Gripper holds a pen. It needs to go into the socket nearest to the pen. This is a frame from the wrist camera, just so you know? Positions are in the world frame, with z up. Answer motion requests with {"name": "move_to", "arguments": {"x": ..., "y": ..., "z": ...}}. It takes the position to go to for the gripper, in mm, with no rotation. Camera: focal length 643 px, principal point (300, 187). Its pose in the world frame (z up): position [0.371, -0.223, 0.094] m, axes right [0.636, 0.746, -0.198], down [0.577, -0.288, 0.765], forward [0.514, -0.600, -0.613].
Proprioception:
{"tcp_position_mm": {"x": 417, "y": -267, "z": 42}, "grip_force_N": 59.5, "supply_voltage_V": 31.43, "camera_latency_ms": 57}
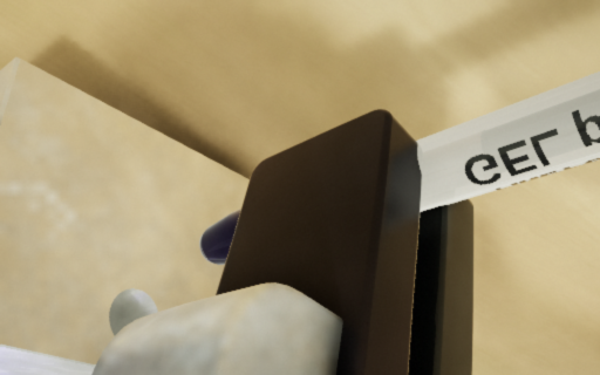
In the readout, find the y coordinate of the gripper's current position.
-267 mm
